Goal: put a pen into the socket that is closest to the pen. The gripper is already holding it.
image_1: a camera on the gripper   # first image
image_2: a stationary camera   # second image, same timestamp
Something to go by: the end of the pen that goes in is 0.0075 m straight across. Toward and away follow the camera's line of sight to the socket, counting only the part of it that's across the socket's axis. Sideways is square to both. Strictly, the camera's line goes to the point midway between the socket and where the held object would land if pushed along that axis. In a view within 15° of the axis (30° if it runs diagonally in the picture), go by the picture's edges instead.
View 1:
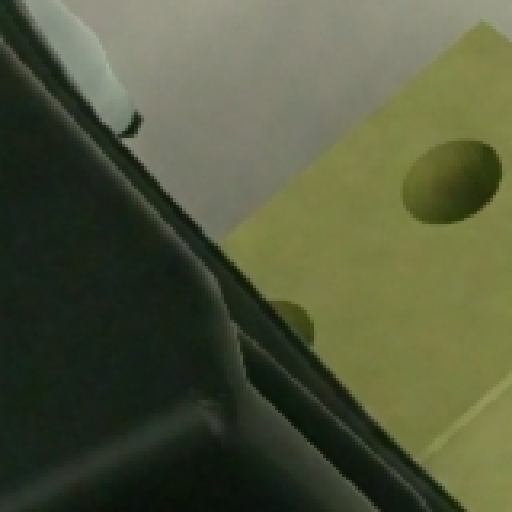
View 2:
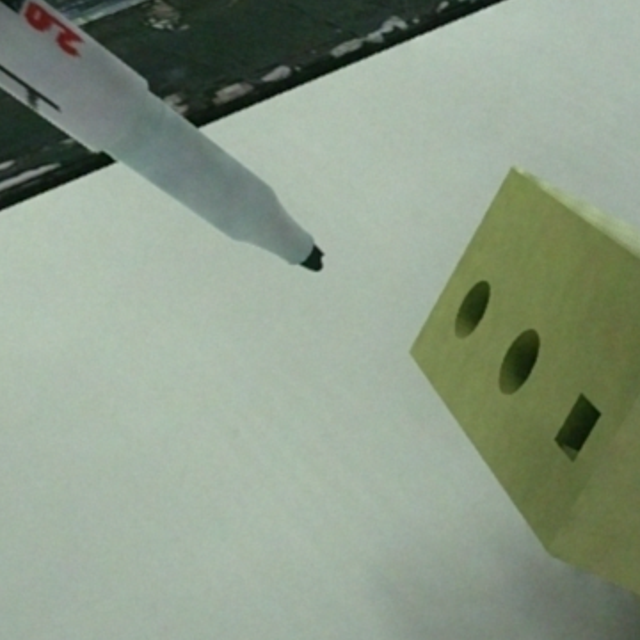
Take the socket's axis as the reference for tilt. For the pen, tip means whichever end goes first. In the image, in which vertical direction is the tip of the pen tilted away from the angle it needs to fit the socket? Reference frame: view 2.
Down
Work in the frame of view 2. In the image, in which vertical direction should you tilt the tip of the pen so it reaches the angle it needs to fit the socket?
Up
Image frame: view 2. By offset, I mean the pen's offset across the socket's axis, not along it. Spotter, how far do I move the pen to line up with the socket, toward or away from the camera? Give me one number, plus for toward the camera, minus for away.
+0.7 mm
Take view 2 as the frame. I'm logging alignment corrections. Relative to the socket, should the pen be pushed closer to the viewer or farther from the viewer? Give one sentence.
It should be pushed closer to the viewer.
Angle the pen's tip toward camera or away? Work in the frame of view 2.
toward
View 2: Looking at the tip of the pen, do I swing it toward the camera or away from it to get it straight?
Toward
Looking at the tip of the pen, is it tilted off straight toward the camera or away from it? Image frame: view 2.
Away
